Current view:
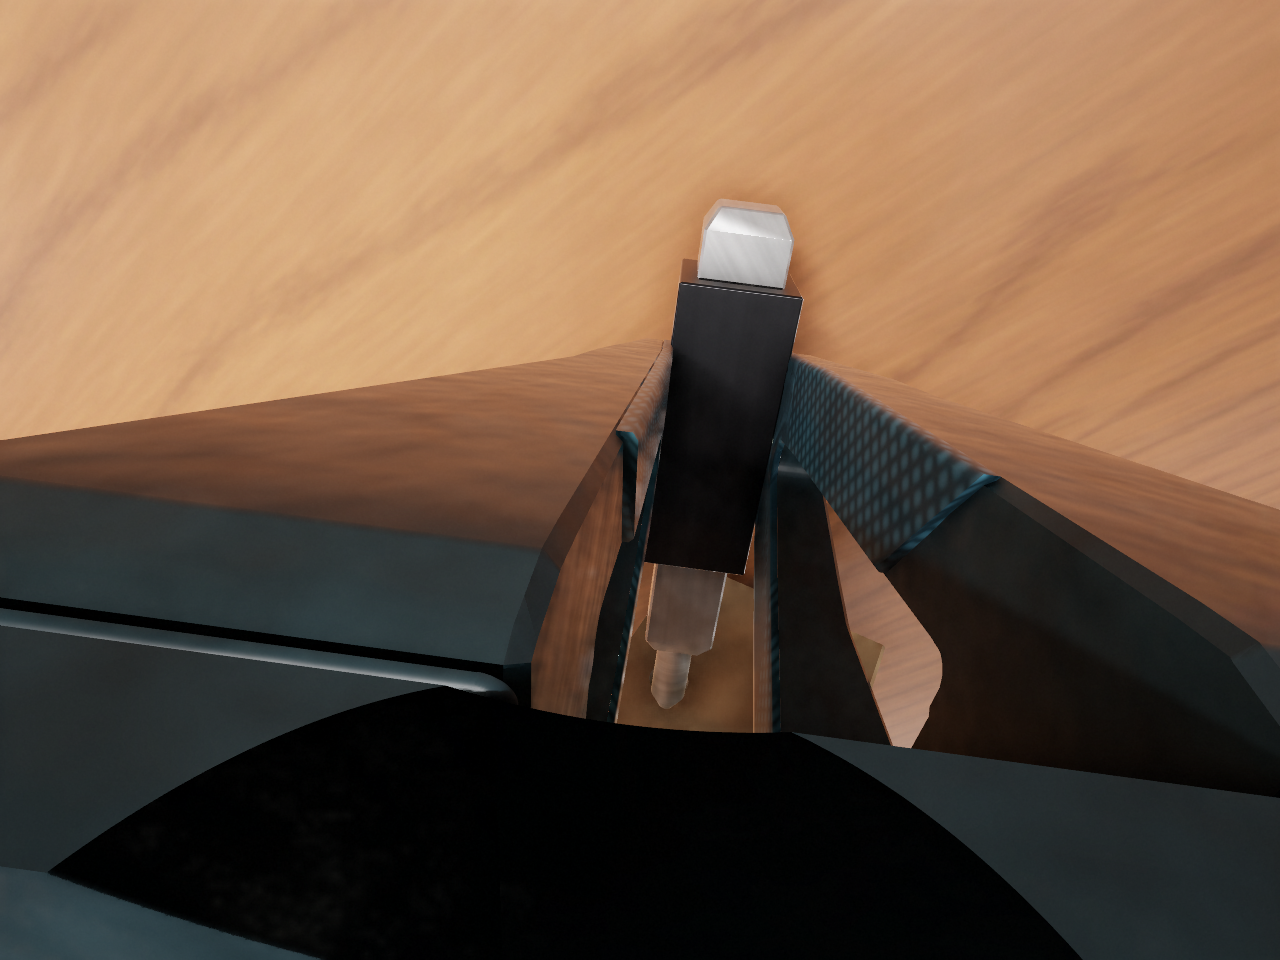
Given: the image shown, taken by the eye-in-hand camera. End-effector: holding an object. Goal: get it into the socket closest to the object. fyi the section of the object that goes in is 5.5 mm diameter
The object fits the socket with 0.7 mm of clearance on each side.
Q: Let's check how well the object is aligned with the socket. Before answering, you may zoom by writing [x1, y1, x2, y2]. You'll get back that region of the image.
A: [580, 570, 830, 820]
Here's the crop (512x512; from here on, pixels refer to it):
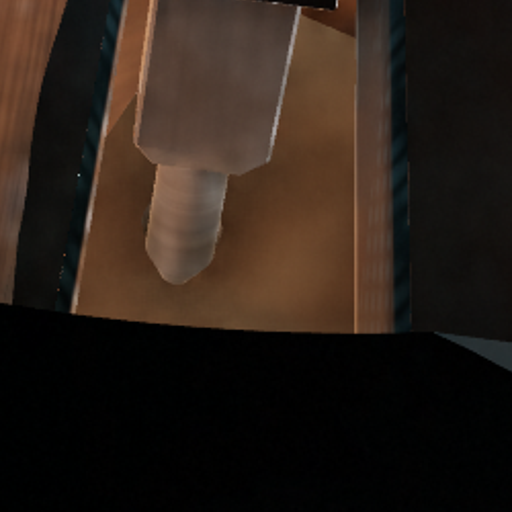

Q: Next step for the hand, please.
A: Tilt the object's tail end 12° toward the camera, pivoting on its leading end. Move the object 6.4 mm away from the camera. Then guide it straight in.

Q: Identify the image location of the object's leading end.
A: (175, 275)

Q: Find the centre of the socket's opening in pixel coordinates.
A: (182, 224)

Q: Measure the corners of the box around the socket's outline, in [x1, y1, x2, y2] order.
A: [142, 191, 221, 259]

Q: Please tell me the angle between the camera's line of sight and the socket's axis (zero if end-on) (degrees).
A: 36

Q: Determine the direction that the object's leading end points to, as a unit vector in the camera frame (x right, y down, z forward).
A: [-0.11, 0.88, 0.47]

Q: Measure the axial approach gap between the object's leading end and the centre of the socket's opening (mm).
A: 2.1

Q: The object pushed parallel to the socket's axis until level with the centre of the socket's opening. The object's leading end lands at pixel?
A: (172, 290)

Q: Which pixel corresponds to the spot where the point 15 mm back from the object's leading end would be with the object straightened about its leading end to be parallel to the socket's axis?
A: (196, 160)

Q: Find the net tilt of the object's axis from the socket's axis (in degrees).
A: 12
